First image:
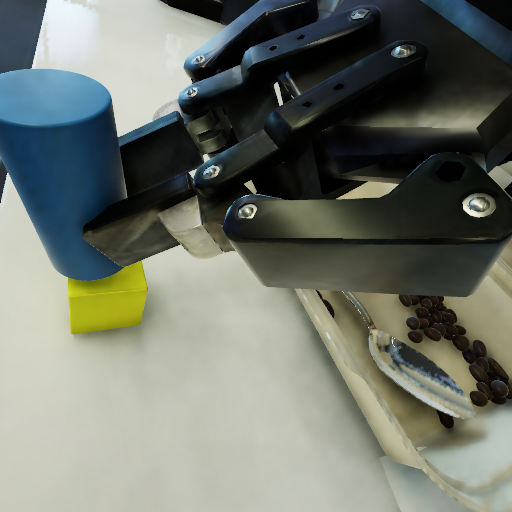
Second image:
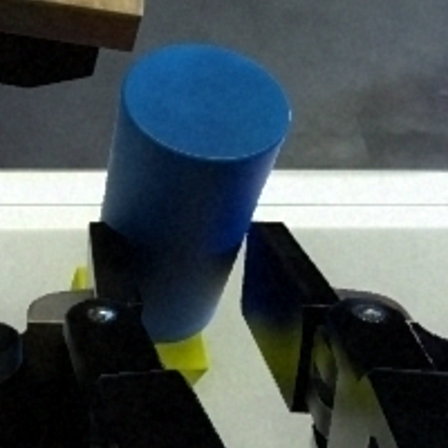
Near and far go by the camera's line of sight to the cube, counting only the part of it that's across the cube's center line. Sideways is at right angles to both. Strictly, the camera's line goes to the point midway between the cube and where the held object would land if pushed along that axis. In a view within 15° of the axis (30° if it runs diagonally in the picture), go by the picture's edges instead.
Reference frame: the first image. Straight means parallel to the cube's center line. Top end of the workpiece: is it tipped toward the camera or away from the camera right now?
toward

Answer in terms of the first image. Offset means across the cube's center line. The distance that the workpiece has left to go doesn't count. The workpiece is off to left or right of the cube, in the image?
Left

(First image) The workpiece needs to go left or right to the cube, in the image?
Right

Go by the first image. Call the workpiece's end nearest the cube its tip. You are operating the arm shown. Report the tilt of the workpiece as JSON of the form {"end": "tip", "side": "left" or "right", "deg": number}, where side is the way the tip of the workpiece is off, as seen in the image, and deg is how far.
{"end": "tip", "side": "right", "deg": 10.0}

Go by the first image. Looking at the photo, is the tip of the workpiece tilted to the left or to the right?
To the right.

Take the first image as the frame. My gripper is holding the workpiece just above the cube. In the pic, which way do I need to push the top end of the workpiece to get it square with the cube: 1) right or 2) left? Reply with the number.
1

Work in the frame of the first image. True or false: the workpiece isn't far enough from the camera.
False

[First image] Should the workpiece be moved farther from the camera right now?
No

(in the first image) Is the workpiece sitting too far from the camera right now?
Yes
